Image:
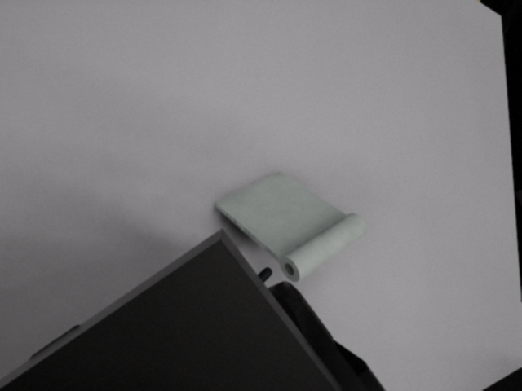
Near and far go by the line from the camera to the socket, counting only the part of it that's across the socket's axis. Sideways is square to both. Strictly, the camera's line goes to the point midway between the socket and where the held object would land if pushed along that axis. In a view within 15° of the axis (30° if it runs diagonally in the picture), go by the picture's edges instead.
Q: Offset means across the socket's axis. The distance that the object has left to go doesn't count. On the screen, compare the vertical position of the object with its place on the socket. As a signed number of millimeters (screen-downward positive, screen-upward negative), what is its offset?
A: -5 mm

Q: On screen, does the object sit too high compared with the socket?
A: Yes

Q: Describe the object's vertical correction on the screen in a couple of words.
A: Move it down

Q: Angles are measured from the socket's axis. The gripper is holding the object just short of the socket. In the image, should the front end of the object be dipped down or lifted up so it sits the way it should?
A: down

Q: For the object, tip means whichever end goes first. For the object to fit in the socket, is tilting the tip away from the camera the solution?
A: Yes

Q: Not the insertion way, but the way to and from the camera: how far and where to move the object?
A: 4 mm farther from the camera
